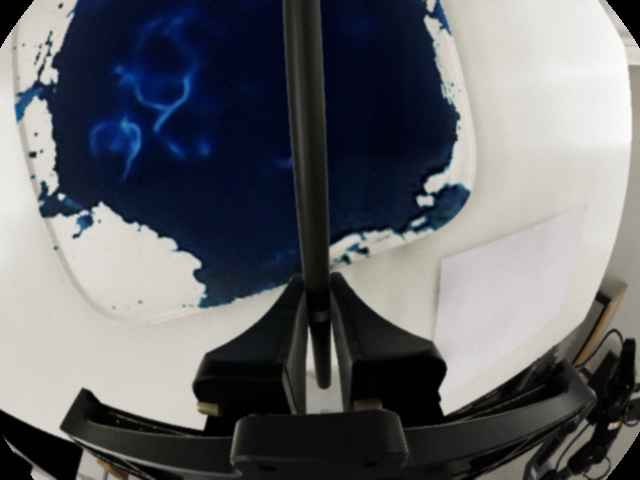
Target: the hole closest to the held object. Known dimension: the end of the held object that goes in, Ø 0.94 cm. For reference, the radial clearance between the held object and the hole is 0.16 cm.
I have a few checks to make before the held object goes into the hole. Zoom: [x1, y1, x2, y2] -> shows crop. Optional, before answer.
[270, 320, 390, 440]
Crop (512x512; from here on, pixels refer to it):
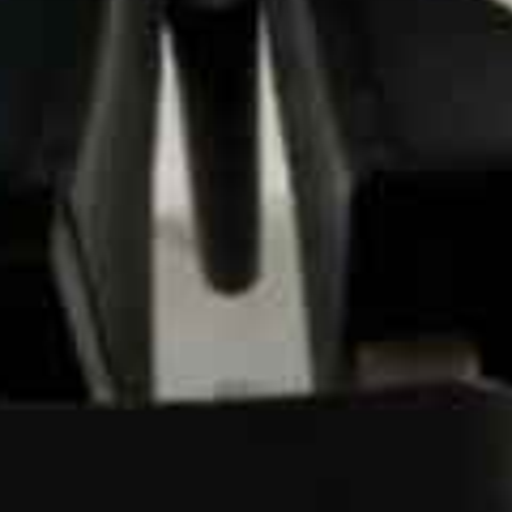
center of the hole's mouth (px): (241, 412)
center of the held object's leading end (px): (232, 284)
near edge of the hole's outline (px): (242, 446)
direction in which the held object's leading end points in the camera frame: [0.05, 0.92, 0.39]
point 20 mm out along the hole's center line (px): (238, 347)
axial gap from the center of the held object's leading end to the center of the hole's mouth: 32.7 mm
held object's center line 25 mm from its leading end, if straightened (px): (226, 167)
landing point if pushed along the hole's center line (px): (237, 399)
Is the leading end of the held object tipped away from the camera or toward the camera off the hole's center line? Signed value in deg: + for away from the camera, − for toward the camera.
0.8
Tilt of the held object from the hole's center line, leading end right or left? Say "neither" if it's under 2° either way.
neither
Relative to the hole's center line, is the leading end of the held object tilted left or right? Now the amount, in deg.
right, 0.8°
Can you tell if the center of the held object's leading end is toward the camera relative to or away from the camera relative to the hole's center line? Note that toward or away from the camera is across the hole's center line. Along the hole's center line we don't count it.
away
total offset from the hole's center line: 2.6 mm
